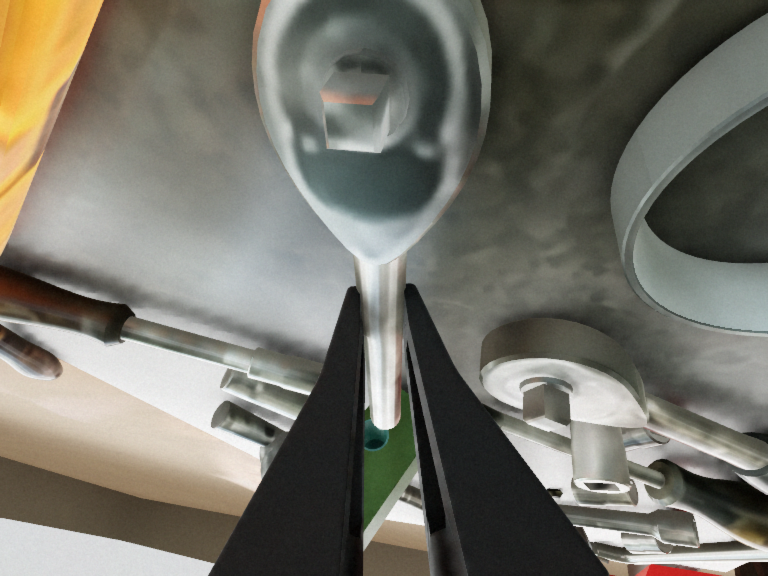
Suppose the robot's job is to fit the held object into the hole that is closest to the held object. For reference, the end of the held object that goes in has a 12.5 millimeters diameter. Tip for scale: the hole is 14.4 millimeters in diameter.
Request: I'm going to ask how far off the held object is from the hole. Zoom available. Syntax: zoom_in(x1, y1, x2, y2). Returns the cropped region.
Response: zoom_in(310, 360, 450, 500)
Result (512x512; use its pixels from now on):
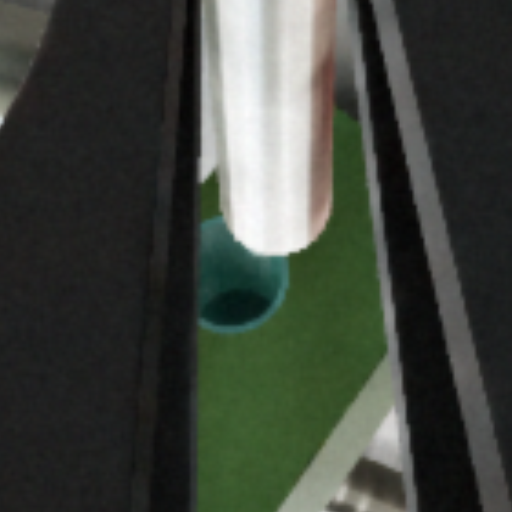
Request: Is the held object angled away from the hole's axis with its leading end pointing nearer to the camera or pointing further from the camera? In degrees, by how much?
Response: Nearer, 6°
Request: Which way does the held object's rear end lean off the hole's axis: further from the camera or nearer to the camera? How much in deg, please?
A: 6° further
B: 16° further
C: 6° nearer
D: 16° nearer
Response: A
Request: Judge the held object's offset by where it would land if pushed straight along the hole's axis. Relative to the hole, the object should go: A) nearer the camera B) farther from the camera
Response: B
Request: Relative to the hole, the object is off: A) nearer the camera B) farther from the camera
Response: A
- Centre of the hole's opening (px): (230, 272)
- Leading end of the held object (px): (276, 206)
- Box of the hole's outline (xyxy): [179, 221, 282, 326]
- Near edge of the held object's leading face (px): (281, 259)
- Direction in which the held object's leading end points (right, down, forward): [0.02, 0.67, 0.74]
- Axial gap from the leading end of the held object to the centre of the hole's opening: 41 mm
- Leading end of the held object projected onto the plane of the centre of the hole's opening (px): (280, 306)
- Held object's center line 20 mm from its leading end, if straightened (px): (273, 142)
